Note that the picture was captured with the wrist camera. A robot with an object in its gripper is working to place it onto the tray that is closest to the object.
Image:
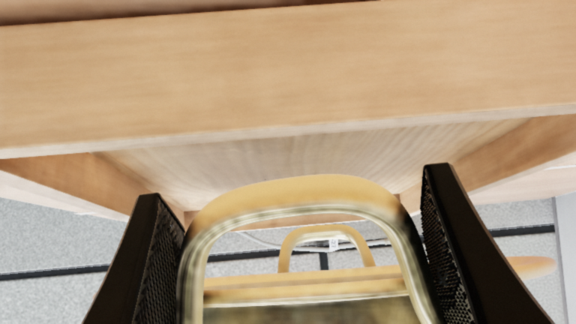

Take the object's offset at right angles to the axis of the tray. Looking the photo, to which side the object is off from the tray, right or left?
Right
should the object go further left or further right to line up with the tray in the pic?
further left
